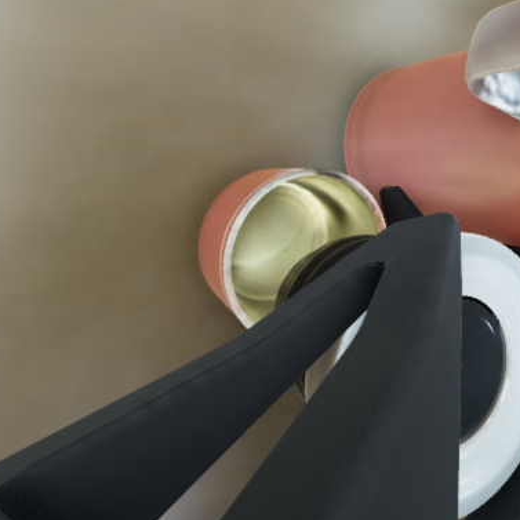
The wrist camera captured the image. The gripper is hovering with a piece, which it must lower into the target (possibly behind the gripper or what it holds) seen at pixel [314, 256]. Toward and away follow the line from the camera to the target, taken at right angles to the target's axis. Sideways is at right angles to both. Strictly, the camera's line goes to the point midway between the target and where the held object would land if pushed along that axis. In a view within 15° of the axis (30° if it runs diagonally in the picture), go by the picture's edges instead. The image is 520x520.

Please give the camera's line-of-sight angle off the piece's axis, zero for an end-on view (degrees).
29°
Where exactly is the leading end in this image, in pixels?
(328, 304)
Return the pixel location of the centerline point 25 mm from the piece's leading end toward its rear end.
(374, 328)
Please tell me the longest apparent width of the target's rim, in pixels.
171 px
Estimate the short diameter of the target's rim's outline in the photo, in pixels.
146 px
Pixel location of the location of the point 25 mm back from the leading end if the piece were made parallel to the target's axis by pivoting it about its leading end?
(374, 330)
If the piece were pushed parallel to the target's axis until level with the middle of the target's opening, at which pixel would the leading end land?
(278, 275)
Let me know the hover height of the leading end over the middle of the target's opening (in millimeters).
40 mm
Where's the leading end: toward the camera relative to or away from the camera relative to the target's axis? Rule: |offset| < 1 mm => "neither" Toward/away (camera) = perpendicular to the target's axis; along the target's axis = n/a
toward
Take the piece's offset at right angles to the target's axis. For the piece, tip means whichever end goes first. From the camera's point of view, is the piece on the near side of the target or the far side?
The near side.
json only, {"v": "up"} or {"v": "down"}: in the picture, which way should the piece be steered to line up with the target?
{"v": "up"}
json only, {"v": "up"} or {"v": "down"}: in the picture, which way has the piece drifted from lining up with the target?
{"v": "down"}
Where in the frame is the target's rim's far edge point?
(375, 286)
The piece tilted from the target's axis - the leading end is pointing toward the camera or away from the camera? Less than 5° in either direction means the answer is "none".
none
